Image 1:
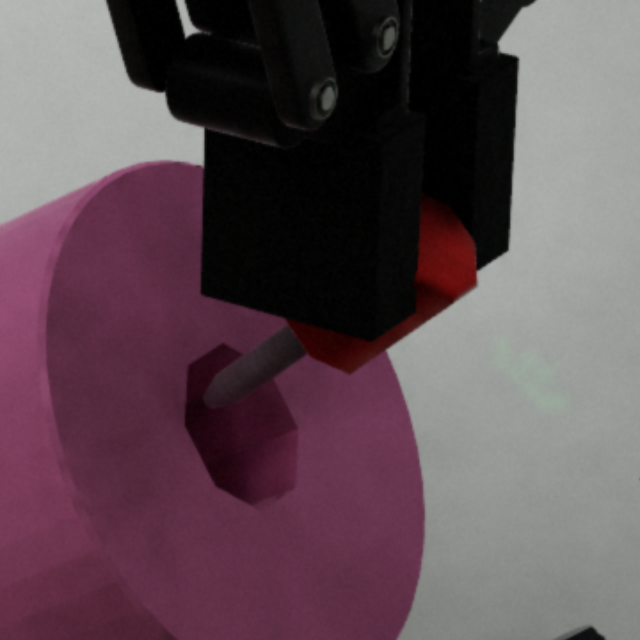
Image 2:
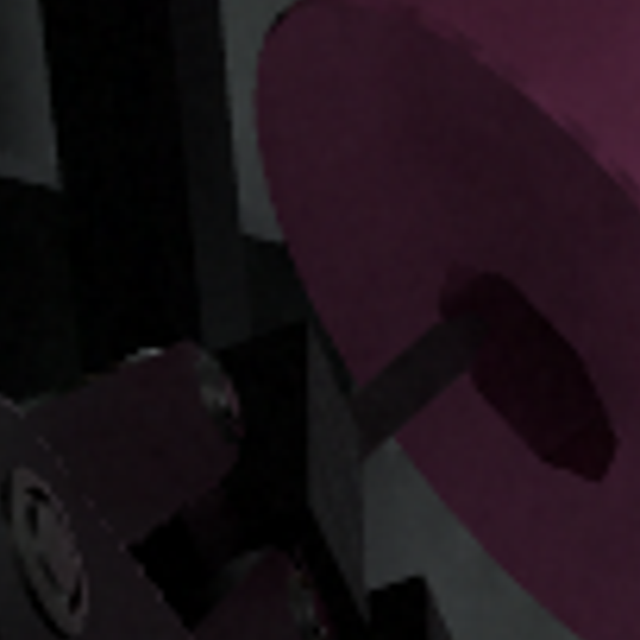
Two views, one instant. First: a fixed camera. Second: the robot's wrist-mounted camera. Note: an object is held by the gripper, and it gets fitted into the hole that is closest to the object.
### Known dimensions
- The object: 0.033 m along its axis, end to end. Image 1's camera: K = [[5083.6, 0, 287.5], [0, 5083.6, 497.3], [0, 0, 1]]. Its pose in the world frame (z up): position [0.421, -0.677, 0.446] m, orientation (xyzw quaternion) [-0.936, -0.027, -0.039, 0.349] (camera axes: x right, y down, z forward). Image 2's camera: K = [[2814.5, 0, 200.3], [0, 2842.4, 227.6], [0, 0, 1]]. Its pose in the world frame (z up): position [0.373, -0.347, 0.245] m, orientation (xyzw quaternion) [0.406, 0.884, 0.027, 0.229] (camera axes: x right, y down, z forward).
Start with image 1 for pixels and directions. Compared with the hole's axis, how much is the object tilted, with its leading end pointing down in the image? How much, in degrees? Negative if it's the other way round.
10
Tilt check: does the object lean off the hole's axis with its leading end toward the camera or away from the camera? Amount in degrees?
2 degrees away
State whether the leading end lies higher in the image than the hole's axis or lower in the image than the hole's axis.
higher
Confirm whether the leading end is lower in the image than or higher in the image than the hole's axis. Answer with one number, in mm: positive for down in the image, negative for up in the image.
-3.4
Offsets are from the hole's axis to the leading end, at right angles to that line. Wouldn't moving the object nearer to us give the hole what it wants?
No
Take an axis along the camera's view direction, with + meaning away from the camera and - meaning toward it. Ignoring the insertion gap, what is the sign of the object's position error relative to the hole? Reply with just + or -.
-
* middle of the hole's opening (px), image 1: [242, 426]
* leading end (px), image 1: [207, 402]
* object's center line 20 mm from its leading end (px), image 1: [344, 306]
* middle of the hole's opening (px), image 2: [525, 372]
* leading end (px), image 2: [481, 319]
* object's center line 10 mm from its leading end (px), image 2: [372, 415]
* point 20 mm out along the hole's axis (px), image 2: [283, 556]
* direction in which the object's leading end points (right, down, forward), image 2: [0.69, -0.54, 0.48]
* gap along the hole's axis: 3.3 mm
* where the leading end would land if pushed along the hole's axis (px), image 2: [522, 289]
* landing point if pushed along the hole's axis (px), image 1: [182, 412]
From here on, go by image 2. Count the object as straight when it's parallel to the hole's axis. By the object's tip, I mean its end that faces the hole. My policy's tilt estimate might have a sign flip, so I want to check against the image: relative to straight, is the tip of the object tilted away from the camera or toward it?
The tip is tilted away from the camera.
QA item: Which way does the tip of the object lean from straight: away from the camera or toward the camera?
The tip leans 9° away from the camera.
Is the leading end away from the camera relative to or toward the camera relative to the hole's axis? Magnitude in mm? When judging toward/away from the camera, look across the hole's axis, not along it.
7.5 mm toward
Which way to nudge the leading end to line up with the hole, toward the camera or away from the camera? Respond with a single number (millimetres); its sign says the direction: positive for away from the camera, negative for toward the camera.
7.5
